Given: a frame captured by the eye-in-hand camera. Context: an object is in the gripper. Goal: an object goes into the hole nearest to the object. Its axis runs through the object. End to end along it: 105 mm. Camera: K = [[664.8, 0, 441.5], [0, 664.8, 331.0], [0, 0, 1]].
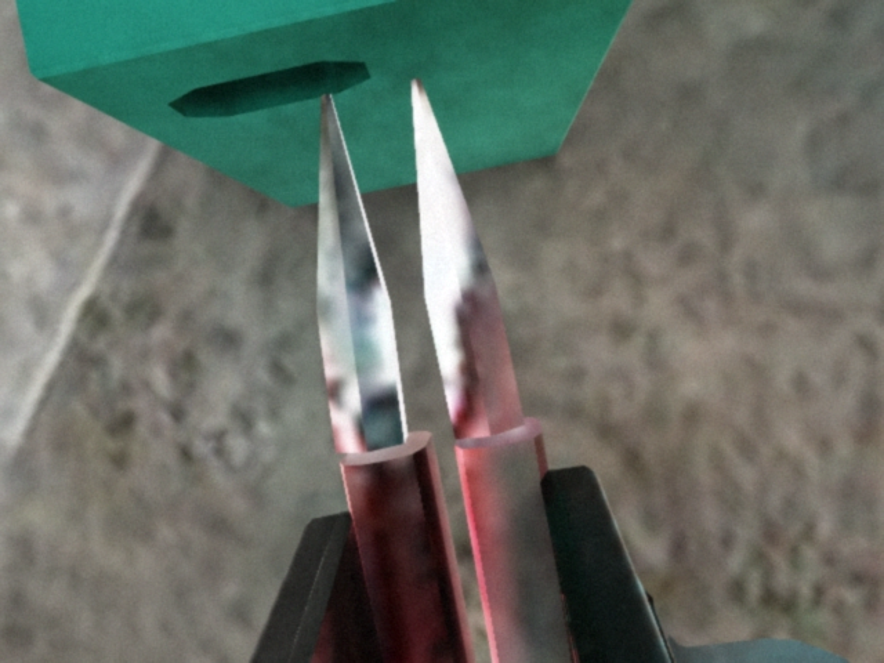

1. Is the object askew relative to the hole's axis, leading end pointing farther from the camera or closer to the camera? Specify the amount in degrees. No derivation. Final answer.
closer, 1°
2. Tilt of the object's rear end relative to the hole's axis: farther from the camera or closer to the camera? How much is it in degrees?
farther, 1°
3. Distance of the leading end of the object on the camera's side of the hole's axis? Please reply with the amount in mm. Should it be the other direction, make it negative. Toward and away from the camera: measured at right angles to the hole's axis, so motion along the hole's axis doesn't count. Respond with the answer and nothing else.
-1
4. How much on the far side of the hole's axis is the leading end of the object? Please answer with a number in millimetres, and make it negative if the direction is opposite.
1
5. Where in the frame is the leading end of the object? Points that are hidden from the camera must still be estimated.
(370, 86)
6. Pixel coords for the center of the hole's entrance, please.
(271, 91)
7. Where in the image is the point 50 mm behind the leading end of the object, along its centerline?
(447, 510)
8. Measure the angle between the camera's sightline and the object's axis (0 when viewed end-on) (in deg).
72°
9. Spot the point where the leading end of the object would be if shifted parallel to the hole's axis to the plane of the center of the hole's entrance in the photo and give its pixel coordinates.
(369, 80)
